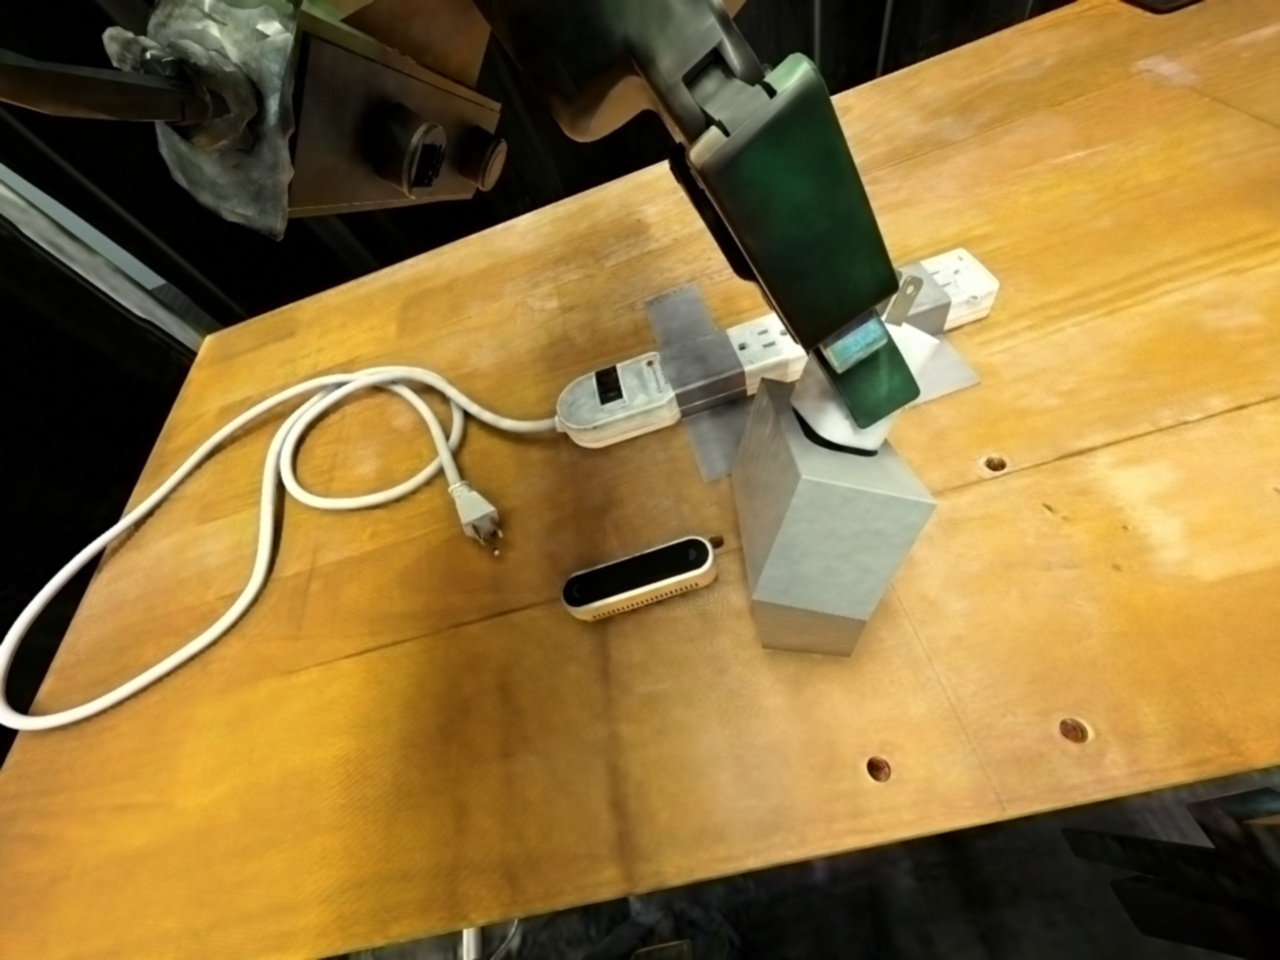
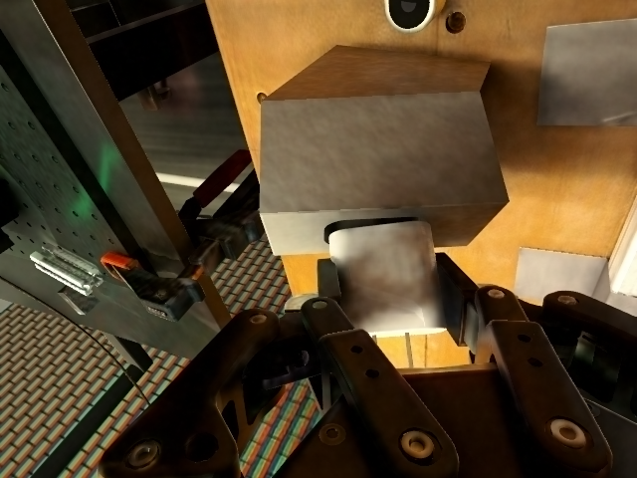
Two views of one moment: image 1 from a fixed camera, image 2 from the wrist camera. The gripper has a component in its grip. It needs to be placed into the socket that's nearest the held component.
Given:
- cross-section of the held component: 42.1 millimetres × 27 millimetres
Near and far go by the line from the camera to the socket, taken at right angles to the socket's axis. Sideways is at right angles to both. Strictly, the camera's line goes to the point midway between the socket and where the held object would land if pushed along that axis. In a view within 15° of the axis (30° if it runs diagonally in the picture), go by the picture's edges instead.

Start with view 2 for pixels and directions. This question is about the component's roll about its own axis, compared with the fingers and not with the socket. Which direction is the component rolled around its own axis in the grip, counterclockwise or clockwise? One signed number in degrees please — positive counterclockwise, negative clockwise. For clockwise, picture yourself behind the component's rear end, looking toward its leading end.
+11

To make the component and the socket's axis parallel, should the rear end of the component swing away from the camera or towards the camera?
Towards

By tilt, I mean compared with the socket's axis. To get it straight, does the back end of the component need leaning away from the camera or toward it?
Toward the camera

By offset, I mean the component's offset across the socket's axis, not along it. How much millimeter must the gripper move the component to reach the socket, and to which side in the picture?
2.1 mm to the left

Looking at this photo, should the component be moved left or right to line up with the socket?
It should be moved left.

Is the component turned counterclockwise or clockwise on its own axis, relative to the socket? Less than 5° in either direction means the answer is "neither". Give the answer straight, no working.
Counterclockwise

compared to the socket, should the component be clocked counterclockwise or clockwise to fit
clockwise
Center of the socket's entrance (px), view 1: (832, 428)
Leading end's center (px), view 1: (831, 422)
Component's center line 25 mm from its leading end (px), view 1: (861, 363)
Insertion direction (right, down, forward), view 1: [-0.17, 0.84, 0.52]
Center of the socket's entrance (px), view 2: (373, 232)
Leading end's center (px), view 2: (379, 235)
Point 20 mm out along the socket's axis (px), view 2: (378, 276)
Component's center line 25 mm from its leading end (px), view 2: (385, 292)
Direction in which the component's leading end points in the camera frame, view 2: [-0.06, -0.95, 0.32]
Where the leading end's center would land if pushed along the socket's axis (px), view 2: (378, 232)
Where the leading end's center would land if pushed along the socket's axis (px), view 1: (830, 425)
